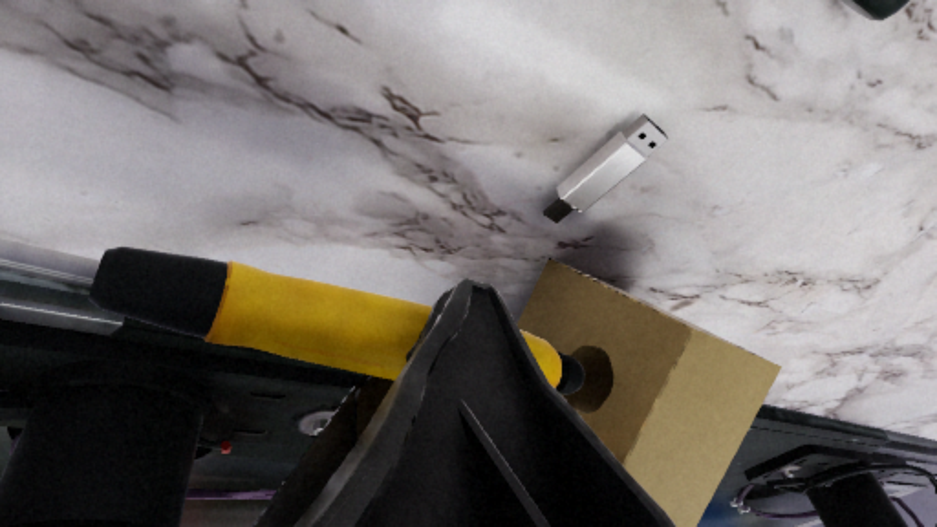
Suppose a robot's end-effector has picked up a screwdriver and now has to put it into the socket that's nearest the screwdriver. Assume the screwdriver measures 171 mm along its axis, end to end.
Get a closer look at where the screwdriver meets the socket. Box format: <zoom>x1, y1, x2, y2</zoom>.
<zoom>480, 290, 670, 480</zoom>
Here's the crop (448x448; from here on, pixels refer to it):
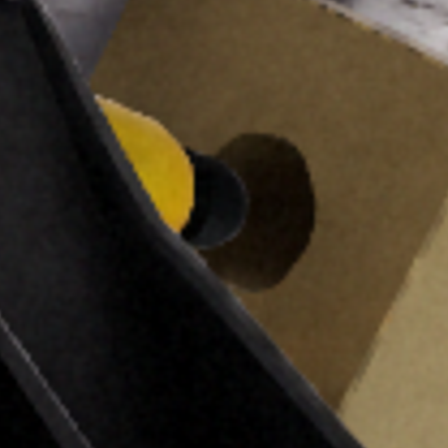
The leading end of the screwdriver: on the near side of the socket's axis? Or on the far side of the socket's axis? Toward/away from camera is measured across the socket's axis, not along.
near side
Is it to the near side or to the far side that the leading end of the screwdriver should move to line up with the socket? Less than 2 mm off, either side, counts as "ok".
far side
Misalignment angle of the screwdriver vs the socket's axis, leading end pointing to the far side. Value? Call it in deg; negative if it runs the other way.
1
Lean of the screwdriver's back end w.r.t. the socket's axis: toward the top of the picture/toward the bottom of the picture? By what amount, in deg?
2° down
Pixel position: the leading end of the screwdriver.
(224, 206)
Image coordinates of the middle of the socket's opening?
(250, 210)
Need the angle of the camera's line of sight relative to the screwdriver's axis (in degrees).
43
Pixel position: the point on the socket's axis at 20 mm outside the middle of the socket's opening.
(149, 181)
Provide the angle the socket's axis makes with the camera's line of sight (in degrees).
42
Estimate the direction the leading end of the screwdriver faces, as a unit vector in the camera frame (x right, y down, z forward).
[0.80, 0.27, 0.54]
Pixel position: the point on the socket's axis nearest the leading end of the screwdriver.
(186, 192)
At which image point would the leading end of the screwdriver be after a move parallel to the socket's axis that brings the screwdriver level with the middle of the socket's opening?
(289, 224)
